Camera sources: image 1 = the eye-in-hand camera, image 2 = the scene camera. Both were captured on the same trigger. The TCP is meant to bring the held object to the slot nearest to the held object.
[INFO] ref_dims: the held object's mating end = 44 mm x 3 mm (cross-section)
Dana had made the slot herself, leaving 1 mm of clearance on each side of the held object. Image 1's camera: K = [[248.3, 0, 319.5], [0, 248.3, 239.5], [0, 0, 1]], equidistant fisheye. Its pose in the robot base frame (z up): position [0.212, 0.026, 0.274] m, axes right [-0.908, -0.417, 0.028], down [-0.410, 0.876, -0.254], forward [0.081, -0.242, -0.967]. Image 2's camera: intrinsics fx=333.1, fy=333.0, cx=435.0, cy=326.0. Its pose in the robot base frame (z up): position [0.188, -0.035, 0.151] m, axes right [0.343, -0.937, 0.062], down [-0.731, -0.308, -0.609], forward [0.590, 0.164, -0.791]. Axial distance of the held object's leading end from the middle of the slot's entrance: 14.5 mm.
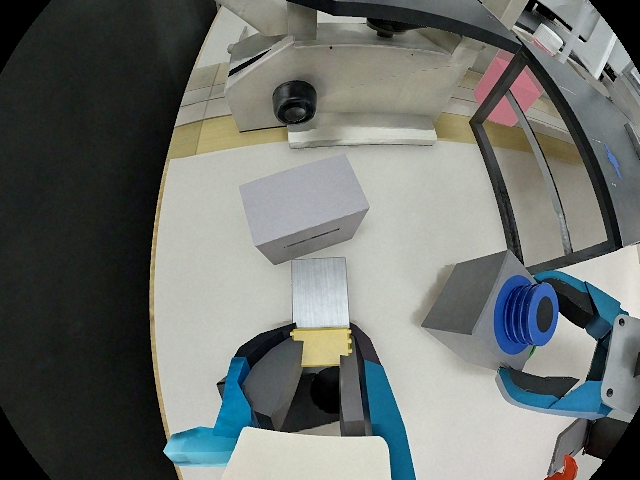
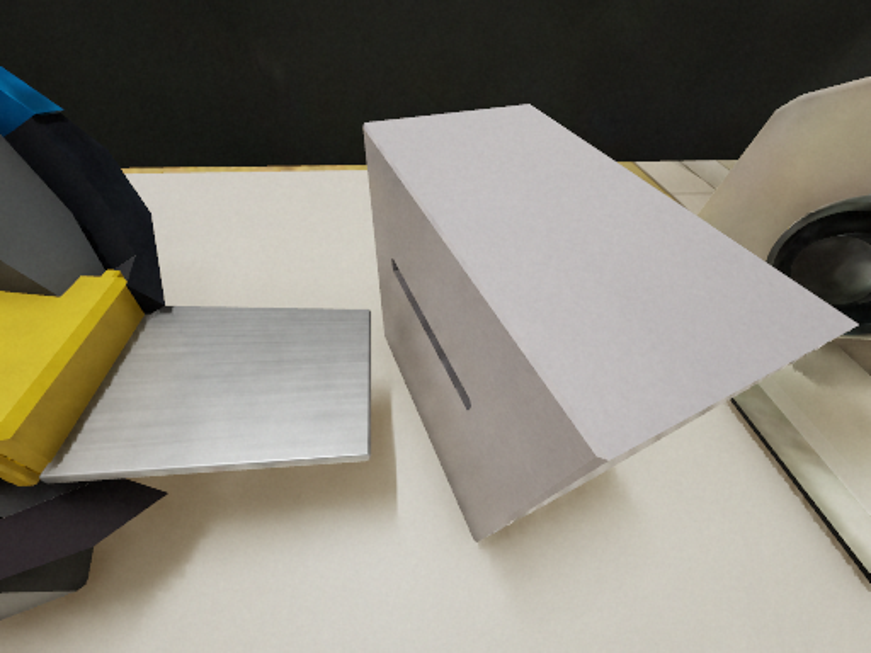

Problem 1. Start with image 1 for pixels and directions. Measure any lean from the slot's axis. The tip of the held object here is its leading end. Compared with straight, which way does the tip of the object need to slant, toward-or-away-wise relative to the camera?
Toward the camera
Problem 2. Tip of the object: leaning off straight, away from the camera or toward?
Away
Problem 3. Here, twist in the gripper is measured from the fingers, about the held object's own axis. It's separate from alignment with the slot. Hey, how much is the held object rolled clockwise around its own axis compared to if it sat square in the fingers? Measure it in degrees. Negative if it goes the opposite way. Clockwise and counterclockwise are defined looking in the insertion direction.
0
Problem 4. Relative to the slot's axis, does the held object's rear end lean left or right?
Left
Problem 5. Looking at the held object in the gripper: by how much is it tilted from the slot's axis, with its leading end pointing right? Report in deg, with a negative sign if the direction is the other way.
17
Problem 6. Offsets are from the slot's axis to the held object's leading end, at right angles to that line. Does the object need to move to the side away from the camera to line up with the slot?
No
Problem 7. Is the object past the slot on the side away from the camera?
Yes
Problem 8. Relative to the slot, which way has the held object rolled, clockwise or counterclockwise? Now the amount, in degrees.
Counterclockwise, 4 degrees
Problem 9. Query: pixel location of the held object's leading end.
(318, 258)
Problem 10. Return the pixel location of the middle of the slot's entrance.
(312, 238)
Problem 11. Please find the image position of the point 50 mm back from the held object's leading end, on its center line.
(320, 320)
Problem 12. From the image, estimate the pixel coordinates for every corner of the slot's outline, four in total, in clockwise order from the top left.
(283, 246), (340, 227), (339, 229), (284, 248)
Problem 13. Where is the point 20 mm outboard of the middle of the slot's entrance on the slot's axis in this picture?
(320, 262)
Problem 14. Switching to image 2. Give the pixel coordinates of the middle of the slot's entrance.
(424, 324)
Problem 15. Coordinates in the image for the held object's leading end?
(371, 372)
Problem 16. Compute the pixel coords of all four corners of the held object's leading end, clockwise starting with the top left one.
(371, 309), (371, 452), (370, 458), (370, 316)
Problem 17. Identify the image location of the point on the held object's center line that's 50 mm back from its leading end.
(142, 376)
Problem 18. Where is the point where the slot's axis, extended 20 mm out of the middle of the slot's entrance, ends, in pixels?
(340, 350)
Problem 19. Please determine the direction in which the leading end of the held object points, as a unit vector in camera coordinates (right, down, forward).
[0.98, 0.01, 0.20]
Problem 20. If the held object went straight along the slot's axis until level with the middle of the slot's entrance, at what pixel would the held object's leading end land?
(423, 354)
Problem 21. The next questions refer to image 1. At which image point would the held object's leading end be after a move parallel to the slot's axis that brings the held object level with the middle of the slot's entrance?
(312, 242)
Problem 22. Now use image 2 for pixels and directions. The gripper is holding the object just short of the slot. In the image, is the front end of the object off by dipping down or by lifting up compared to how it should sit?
down
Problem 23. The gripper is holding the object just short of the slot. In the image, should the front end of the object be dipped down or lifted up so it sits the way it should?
up
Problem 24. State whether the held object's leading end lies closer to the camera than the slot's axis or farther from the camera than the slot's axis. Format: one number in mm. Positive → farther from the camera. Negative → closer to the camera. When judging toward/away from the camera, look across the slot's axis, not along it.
10.4
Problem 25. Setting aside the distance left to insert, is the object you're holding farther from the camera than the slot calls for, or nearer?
Farther
